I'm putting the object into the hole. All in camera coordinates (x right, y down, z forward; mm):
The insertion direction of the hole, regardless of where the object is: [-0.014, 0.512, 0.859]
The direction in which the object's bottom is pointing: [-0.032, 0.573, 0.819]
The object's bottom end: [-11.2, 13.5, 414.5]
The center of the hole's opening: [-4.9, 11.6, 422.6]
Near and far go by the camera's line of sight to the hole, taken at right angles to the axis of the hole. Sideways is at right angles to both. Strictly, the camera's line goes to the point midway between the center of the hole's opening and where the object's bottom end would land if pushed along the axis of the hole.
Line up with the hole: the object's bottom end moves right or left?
right

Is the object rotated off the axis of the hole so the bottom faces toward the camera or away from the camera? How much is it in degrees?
toward, 4.2°

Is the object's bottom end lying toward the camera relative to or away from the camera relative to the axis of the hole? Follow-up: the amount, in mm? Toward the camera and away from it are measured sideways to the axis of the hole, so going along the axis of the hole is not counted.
toward, 5.6 mm

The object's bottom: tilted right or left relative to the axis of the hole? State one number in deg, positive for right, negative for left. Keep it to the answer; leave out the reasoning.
-1.1
